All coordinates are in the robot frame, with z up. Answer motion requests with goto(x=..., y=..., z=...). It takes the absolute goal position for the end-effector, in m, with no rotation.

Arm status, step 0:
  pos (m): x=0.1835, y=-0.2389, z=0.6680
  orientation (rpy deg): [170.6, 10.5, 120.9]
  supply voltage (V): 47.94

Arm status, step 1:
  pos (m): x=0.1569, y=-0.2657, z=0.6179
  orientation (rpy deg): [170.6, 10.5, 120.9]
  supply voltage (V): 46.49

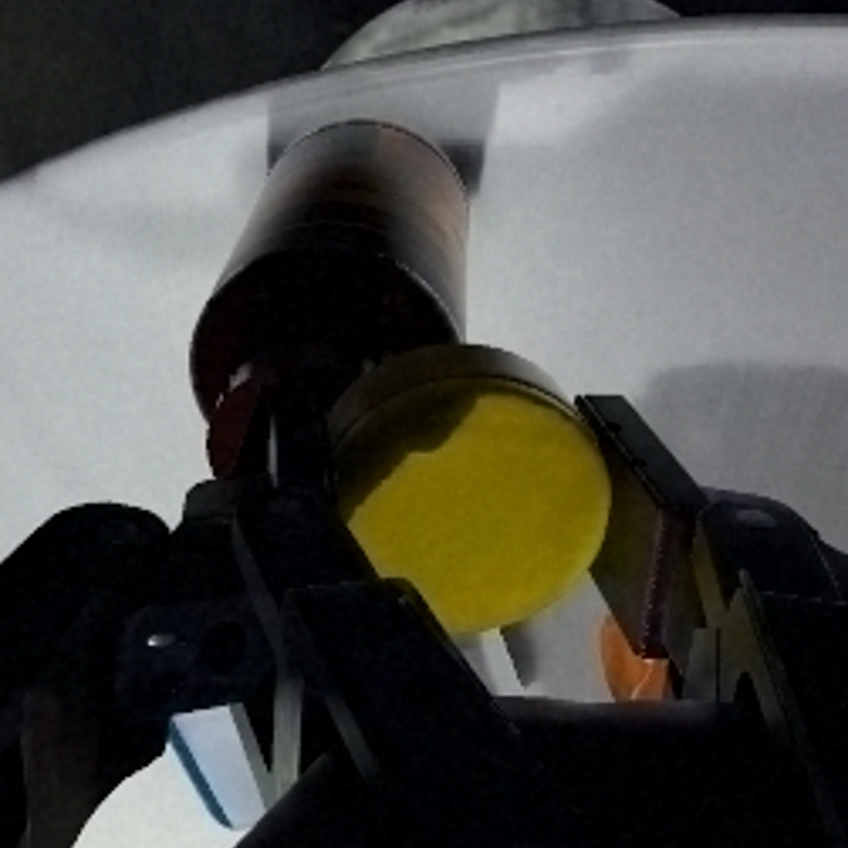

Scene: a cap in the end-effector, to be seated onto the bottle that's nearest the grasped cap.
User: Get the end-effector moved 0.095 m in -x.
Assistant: goto(x=0.0619, y=-0.2657, z=0.6179)
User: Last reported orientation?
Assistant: [170.6, 10.5, 120.9]
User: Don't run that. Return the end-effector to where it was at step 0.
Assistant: goto(x=0.1835, y=-0.2389, z=0.6680)
